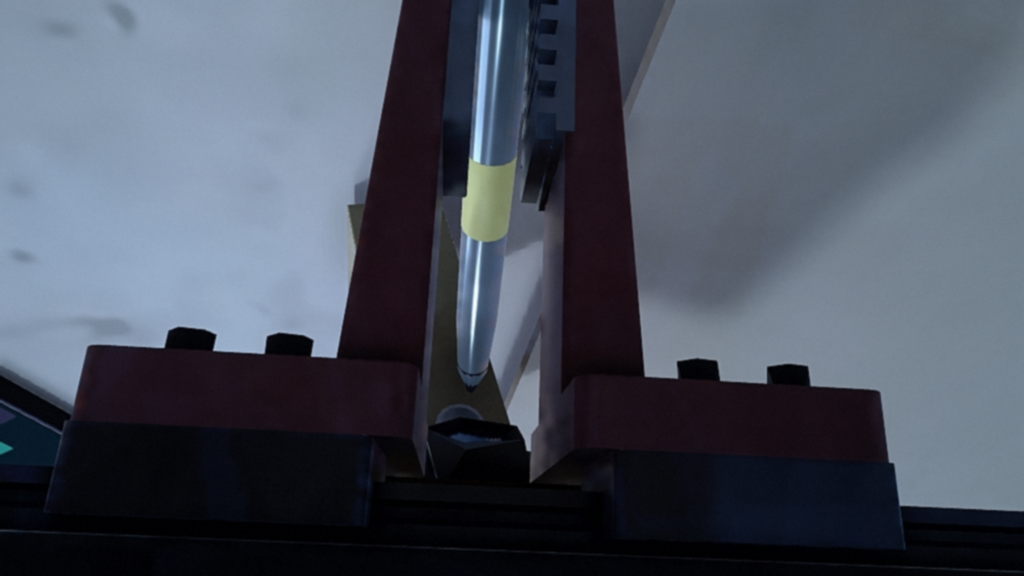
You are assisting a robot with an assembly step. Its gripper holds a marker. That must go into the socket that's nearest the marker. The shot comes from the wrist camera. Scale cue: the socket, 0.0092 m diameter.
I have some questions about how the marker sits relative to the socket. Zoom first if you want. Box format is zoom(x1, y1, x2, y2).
zoom(380, 290, 540, 450)
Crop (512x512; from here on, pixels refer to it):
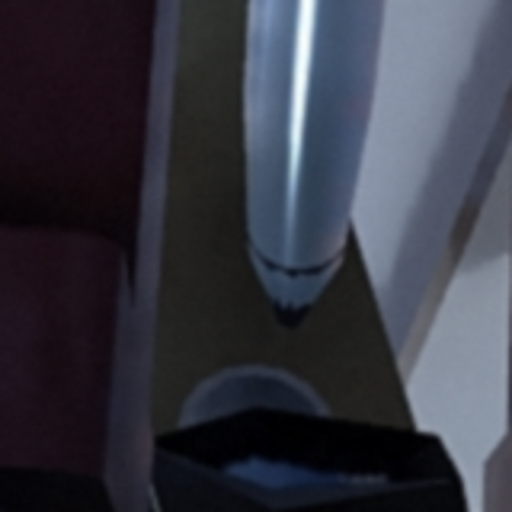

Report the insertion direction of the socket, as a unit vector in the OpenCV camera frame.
[-0.14, 0.69, 0.71]

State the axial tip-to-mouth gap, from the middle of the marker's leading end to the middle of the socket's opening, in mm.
3.0 mm

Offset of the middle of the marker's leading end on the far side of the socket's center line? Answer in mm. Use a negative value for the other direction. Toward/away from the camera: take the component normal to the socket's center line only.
8.2

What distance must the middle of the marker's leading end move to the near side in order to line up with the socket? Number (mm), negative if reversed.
8.2

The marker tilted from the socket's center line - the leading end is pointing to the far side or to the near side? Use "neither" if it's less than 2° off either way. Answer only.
neither

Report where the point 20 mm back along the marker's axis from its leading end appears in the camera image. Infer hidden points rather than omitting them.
(305, 141)

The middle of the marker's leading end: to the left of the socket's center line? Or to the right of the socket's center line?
right

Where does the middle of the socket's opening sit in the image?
(256, 429)

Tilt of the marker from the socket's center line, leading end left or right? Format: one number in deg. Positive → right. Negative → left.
3

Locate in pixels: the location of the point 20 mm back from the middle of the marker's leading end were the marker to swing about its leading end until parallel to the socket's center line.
(321, 139)
